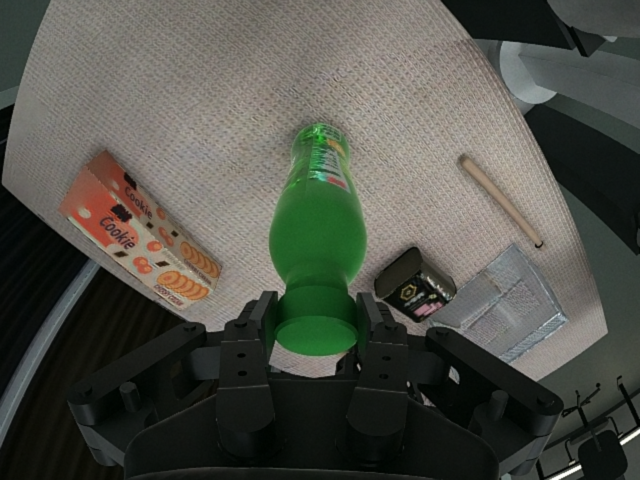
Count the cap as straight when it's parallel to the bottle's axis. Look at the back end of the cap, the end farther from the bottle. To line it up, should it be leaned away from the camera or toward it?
Toward it
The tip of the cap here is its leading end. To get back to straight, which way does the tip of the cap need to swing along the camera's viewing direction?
Away from the camera
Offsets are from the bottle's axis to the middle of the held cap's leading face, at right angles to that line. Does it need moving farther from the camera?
Yes.
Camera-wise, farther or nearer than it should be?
Nearer
